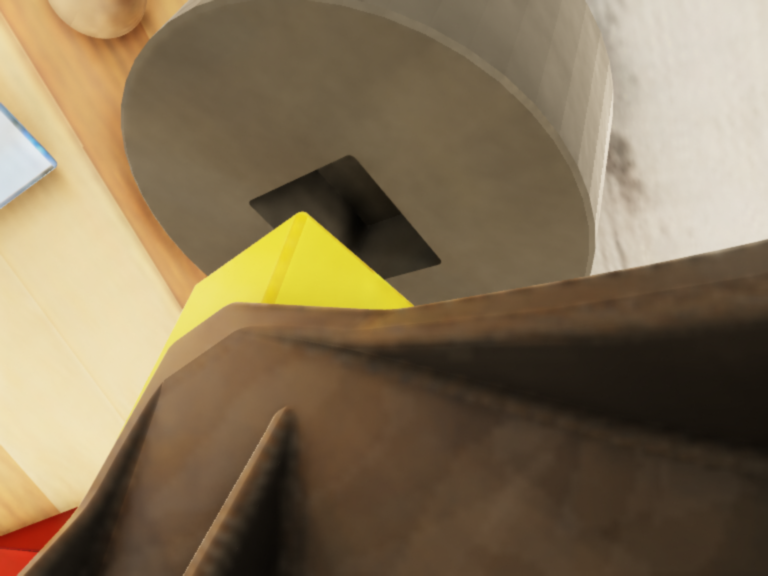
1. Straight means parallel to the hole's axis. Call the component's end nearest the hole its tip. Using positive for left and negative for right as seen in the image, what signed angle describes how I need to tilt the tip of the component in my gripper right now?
-6°

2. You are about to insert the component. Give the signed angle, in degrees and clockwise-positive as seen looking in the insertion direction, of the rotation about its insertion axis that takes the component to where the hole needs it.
+6°

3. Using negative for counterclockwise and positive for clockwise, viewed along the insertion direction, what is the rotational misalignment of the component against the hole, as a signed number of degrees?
-6°

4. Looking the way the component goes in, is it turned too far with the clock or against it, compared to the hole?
Against it

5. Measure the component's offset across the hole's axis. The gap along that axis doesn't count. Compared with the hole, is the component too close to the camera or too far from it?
Too close

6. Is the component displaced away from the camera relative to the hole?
No

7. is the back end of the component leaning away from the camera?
no
